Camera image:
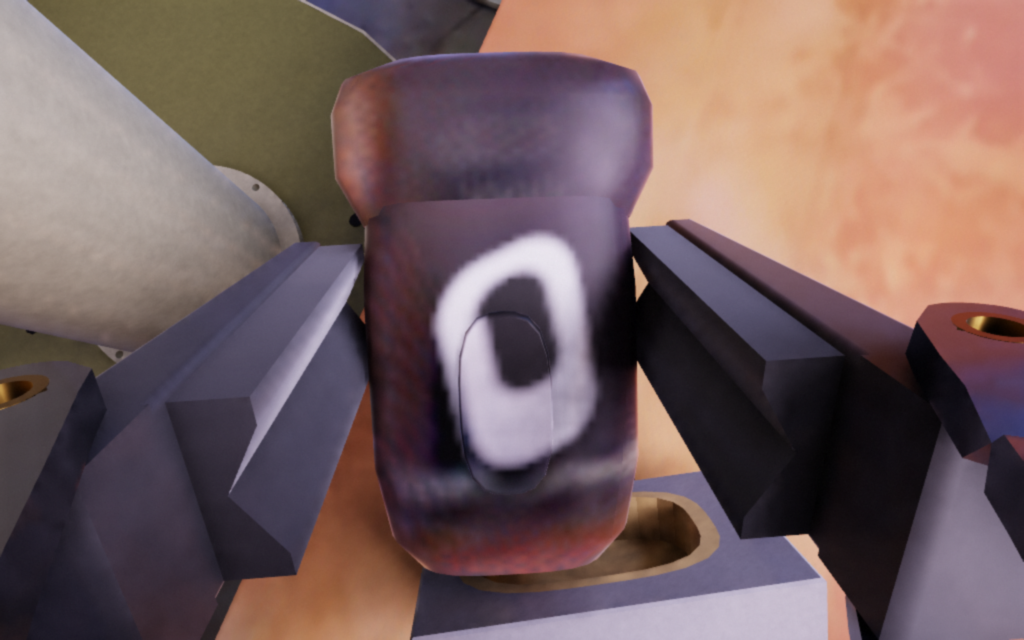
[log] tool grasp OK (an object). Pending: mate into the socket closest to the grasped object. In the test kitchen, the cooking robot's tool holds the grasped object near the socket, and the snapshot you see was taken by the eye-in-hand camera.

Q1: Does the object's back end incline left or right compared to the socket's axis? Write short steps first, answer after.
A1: Leading end at [511, 556]
50 mm back along its center line: [500, 295]
If it were straight, that would be at [474, 300]
The difference has a component of 24.8 px right
At about 5.63 px/mm, that's 24.8 / 5.63 = 4.4 mm
Its back end leans asin(4.4 / 50) = 5° that way, so its leading end points left
=> right
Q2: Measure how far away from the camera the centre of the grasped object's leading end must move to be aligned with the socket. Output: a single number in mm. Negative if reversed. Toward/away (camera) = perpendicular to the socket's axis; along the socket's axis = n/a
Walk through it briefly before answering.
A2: Leading end at [511, 556], socket at [583, 536]
Gap along the axis ≈ 1.5 mm
Pushed straight in, it lands at [512, 563]
Its miss has a component of 18.7 px toward the camera
Scale that way ≈ 3.08 px/mm
Offset = 18.7 / 3.08 = 6.1 mm
=> 6.1
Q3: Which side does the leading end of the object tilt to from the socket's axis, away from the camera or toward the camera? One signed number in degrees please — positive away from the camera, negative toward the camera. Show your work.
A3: If it were straight, the object would be seen about 56° from end-on
It's seen about 61° from end-on
Its back end leans 61 - 56 = 5° away from the camera, so its leading end points toward the camera
=> -5
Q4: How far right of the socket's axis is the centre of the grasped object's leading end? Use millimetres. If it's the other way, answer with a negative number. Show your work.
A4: Leading end at [511, 556], socket at [583, 536]
Gap along the axis ≈ 1.5 mm
Pushed straight in, it lands at [512, 563]
Its miss has a component of 74.1 px left
Scale that way ≈ 5.09 px/mm
Offset = 74.1 / 5.09 = 14.6 mm
=> -14.6
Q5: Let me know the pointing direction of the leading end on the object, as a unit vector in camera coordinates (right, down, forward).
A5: [0.04, 0.99, 0.10]
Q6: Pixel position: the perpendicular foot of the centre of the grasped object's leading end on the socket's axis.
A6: [582, 529]
